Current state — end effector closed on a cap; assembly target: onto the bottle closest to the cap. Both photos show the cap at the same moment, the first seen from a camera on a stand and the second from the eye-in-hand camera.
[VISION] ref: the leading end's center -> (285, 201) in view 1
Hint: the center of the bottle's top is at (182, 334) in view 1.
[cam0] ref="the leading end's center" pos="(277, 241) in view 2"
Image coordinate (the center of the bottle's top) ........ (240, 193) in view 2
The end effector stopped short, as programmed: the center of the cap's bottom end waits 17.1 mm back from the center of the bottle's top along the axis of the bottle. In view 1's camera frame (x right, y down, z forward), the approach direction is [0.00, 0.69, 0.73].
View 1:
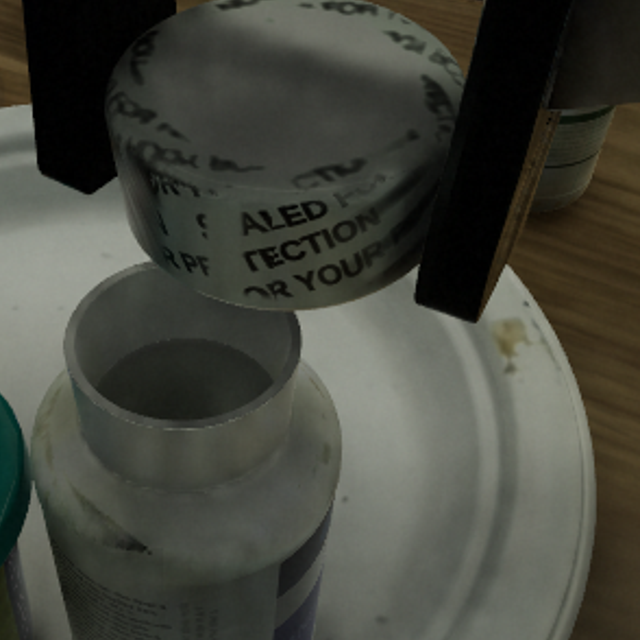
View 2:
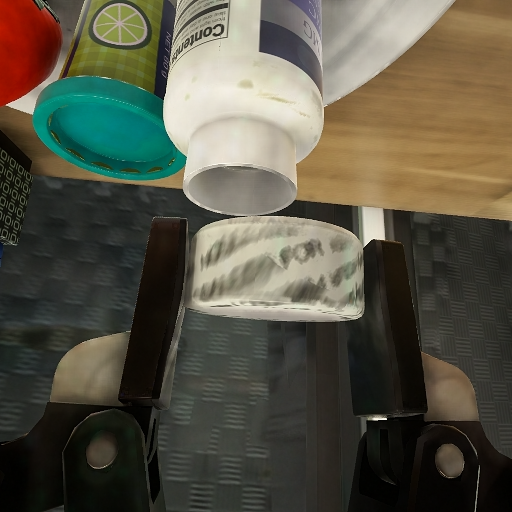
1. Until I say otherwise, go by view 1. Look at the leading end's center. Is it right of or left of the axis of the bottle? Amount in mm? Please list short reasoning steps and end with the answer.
Leading end at (285, 201), bottle at (182, 334)
Gap along the axis ≈ 17.1 mm
Pushed straight on, it lands at (278, 302)
Its miss has a component of 94.6 px right
Scale that way ≈ 7.5 px/mm
Offset = 94.6 / 7.5 = 12.6 mm
Final answer: right, 12.6 mm
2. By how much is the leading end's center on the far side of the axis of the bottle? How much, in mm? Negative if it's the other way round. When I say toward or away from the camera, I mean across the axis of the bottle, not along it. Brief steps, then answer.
View 1: leading end at (285, 201), bottle at (182, 334)
View 2: leading end at (277, 241), bottle at (240, 193)
Let g be the gap along the axis, d the offset away from view 1's camera, and s the offset to the right in view 1
s ≈ 12.6 mm
In view 1 it looks 15.8 mm out along the axis: 0.69 g + 0.72 d - 0.05 s = 15.8
In view 2 it looks 10.6 mm out along the axis: 0.9 g - 0.41 d - 0.17 s = 10.6
Solving: g = 17.1 mm, d = 6.4 mm
Final answer: +6.4
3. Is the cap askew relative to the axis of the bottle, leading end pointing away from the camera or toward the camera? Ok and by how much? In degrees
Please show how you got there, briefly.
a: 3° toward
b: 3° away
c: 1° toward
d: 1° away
Leading end at (285, 201)
10 mm back along its center line: (286, 133)
If it were straight, that would be at (290, 131)
The difference has a component of 2.3 px toward the camera
At about 5.04 px/mm, that's 2.3 / 5.04 = 0.5 mm
Its back end leans asin(0.5 / 10) = 3° that way, so its leading end points away from the camera
Final answer: b
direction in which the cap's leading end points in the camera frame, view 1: [0.05, 0.65, 0.76]
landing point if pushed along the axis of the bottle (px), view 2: (278, 176)
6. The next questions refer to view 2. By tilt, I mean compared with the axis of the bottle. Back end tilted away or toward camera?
away
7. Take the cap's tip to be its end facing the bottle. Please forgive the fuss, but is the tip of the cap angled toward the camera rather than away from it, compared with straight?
Yes
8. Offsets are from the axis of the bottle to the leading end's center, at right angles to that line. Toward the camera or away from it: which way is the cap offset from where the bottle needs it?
Toward
